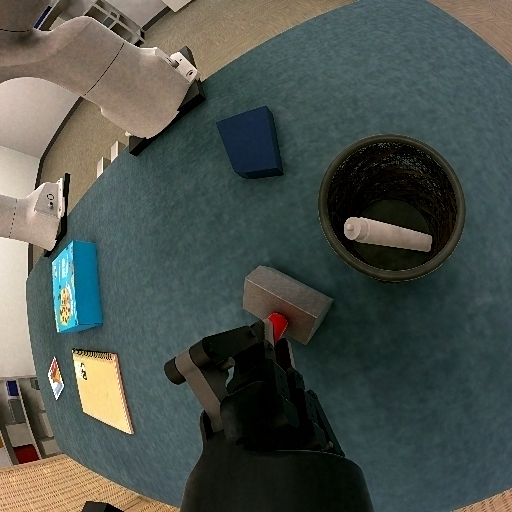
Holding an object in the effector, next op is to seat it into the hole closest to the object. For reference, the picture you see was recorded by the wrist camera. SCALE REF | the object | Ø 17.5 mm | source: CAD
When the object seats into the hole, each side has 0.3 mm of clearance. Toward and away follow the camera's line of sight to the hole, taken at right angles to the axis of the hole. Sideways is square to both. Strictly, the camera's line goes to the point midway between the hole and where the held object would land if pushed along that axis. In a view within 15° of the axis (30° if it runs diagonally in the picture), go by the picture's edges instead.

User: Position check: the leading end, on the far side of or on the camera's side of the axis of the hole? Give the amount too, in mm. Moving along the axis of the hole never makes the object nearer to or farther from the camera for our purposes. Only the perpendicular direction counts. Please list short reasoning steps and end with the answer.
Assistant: Leading end at [279, 320], hole at [279, 319]
Gap along the axis ≈ 2.0 mm
Pushed straight in, it lands at [280, 319]
Its miss has a component of 1.2 px towards the camera
Scale that way ≈ 0.68 px/mm
Offset = 1.2 / 0.68 = 1.8 mm
Answer: camera's side, 1.8 mm

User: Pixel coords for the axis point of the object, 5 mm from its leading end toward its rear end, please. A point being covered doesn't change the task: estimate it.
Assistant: [276, 324]

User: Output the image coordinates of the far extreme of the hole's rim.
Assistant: [275, 324]

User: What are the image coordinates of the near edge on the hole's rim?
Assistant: [283, 314]

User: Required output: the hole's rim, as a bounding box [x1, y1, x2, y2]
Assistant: [270, 311, 288, 327]

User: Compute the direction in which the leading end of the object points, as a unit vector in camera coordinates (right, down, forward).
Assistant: [0.49, -0.50, 0.71]

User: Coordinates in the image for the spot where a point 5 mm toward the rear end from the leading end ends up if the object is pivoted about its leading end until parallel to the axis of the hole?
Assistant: [276, 324]

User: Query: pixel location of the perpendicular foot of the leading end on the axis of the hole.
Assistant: [278, 321]
